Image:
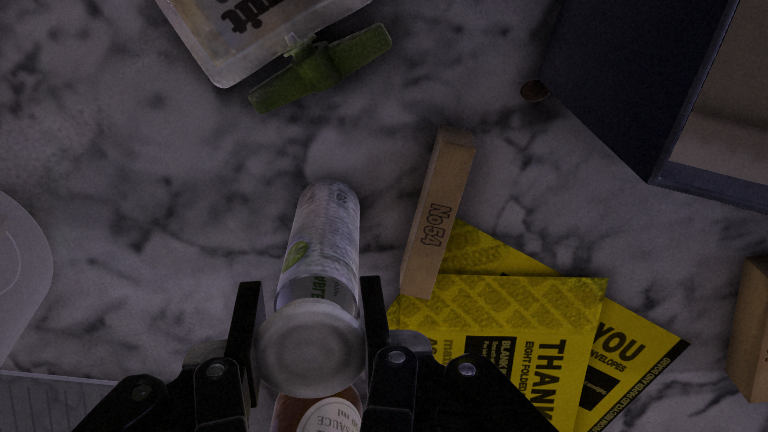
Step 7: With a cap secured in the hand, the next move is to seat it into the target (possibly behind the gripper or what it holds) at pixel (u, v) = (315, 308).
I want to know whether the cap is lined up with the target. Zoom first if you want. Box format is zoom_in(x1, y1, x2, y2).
zoom_in(210, 180, 440, 410)
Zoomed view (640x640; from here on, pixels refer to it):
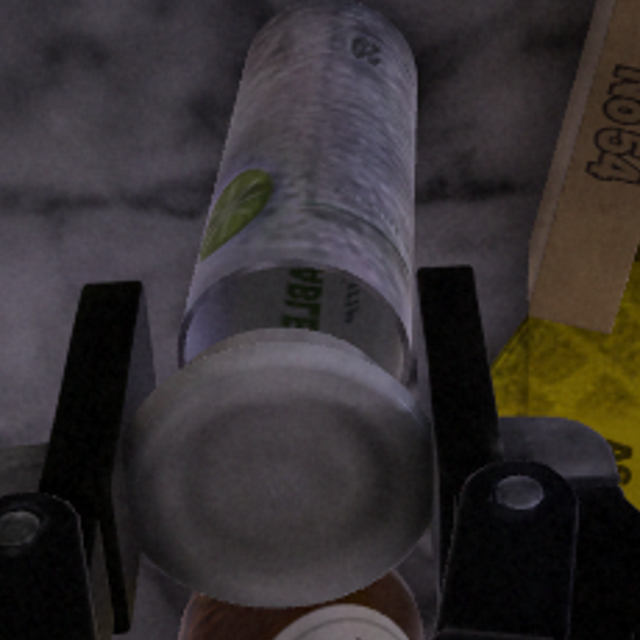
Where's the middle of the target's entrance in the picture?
(294, 358)
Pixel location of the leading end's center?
(281, 427)
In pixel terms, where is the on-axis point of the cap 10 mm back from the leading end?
(280, 485)
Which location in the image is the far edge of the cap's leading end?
(268, 520)
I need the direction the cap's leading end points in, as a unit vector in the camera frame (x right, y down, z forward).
[-0.09, -0.46, 0.88]
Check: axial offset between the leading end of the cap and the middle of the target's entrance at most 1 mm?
no
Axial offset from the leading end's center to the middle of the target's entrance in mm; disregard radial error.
22.9 mm
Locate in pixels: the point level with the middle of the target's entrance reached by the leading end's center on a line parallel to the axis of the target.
(297, 312)
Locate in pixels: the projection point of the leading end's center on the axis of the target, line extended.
(278, 475)
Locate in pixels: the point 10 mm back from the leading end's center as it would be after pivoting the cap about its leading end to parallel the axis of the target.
(273, 484)
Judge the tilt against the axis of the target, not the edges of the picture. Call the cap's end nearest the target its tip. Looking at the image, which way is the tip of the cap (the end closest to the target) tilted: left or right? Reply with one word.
left
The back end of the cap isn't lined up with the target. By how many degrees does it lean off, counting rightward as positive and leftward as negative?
+4°
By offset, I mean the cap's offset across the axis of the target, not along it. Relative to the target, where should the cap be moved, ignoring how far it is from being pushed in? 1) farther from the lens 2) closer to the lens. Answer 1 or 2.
1
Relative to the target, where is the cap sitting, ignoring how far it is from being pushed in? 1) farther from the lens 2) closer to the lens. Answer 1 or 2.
2
